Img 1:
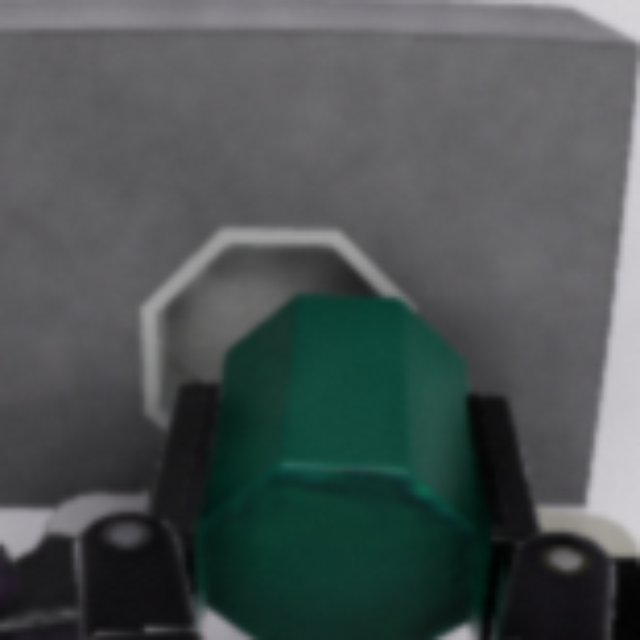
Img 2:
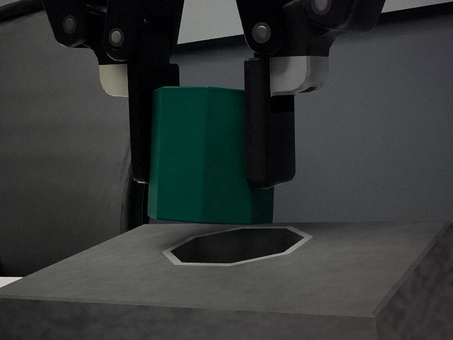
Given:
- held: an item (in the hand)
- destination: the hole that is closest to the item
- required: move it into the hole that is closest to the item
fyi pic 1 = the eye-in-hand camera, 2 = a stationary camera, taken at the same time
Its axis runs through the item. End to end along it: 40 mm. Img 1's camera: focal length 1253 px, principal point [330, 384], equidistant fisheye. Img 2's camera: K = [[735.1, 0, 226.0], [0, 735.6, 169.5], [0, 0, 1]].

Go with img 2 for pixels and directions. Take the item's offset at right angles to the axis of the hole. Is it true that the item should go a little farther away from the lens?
No

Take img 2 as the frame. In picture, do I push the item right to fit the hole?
Yes

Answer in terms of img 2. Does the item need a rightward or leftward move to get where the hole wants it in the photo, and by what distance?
Rightward, 7.4 mm

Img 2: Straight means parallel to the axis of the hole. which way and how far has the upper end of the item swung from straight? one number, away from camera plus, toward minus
+8°

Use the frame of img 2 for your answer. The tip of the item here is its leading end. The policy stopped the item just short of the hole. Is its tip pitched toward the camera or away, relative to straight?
Its tip is pitched toward the camera.

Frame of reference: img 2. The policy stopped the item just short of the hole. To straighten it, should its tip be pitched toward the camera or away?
Its tip should be pitched away from the camera.

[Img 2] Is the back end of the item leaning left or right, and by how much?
Right, 10°

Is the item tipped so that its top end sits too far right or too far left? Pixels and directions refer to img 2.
right
